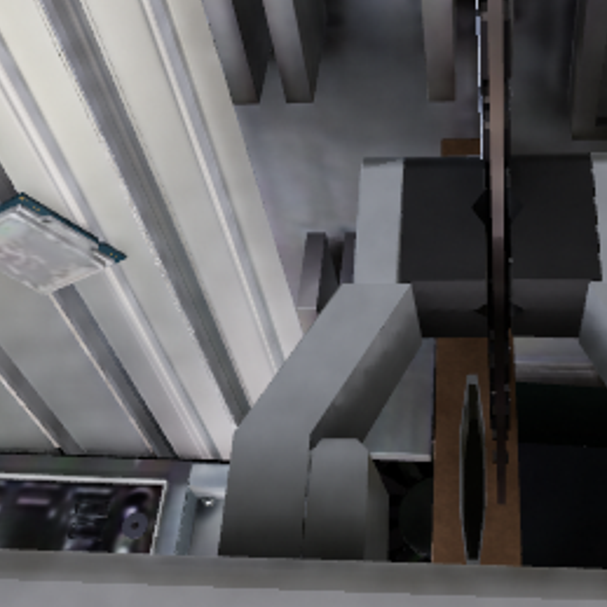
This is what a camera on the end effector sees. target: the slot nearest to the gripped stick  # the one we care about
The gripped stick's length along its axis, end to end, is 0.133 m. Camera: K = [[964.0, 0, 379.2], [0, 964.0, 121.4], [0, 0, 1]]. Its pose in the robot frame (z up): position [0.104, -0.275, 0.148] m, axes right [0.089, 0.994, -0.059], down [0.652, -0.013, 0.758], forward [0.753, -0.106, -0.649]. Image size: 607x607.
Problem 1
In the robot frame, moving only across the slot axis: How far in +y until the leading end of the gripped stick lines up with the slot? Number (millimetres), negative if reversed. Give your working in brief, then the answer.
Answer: Move right ≈ -4.9 mm, along [0.00, 1.00, 0.00]
Move away from the camera ≈ -6.5 mm, along [0.00, 0.00, -1.00]
y: -4.9 × 1.0 + -6.5 × 0.0 = -4.9 mm
Final answer: -4.9
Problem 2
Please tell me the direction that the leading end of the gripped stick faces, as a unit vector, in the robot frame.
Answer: [1.00, 0.01, 0.07]
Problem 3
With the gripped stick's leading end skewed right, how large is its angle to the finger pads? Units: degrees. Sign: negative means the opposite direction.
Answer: 0
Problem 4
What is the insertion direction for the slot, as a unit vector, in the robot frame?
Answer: [1.00, 0.00, 0.00]
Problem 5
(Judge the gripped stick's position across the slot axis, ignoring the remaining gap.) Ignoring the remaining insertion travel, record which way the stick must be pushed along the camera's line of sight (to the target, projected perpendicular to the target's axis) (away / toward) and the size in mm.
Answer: Toward, 6.5 mm
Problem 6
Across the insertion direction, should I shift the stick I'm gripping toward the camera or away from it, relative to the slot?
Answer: I should shift it toward the camera.
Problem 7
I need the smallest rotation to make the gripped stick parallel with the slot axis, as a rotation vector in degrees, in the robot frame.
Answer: [0, 4, -1]
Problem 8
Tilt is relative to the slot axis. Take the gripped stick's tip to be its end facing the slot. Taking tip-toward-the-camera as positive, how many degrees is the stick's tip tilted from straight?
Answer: 4 degrees
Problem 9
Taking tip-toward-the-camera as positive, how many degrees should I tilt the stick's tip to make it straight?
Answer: -4 degrees
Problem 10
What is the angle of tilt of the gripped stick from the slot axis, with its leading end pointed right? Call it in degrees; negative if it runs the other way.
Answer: +1
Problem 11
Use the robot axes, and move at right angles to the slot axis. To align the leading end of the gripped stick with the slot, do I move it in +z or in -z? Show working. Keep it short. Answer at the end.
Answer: Move right ≈ -4.9 mm, along [0.00, 1.00, 0.00]
Move away from the camera ≈ -6.5 mm, along [0.00, 0.00, -1.00]
z: -4.9 × 0.0 + -6.5 × -1.0 = 6.5 mm
Final answer: +z
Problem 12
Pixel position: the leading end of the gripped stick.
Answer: (499, 420)
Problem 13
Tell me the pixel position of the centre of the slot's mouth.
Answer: (472, 466)
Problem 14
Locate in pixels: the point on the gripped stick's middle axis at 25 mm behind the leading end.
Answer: (498, 343)
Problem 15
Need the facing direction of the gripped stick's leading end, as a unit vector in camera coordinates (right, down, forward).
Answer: [0.09, 0.70, 0.71]
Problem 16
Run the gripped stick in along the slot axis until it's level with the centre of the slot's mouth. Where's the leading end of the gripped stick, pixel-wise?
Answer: (499, 431)
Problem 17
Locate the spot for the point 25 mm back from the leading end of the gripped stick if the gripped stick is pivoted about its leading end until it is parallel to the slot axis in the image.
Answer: (500, 352)
